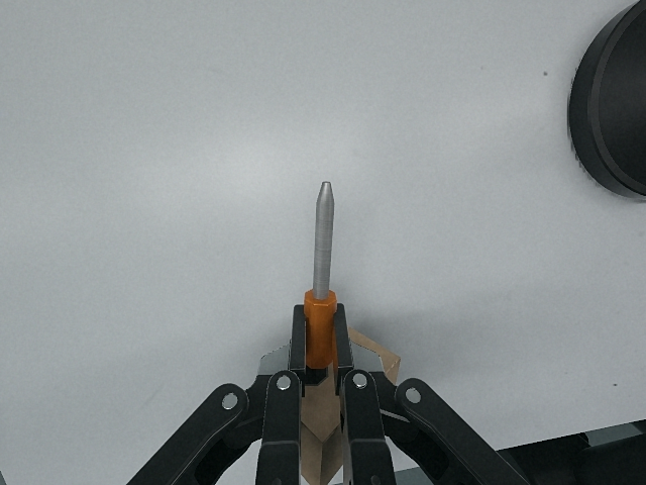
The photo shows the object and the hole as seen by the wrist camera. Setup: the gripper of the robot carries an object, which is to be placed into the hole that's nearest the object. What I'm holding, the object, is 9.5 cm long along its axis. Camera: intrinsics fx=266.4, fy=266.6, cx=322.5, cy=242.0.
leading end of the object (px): (317, 358)
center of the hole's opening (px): (310, 370)
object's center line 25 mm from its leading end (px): (319, 320)
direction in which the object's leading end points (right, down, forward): [-0.05, 0.93, 0.35]
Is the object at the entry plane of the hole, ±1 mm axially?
no
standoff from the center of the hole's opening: 0.0049 m
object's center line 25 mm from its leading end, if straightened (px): (319, 320)
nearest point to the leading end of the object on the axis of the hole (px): (310, 363)
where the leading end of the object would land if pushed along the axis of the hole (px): (316, 365)
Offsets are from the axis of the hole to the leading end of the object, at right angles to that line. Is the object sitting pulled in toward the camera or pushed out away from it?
Pushed out away from the camera, 3.6 mm.
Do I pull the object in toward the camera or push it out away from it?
Pull it in toward the camera, 3.6 mm.
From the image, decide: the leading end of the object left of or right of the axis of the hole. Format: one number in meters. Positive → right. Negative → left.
0.0036
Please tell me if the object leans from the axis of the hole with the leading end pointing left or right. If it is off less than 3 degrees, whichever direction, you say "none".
none
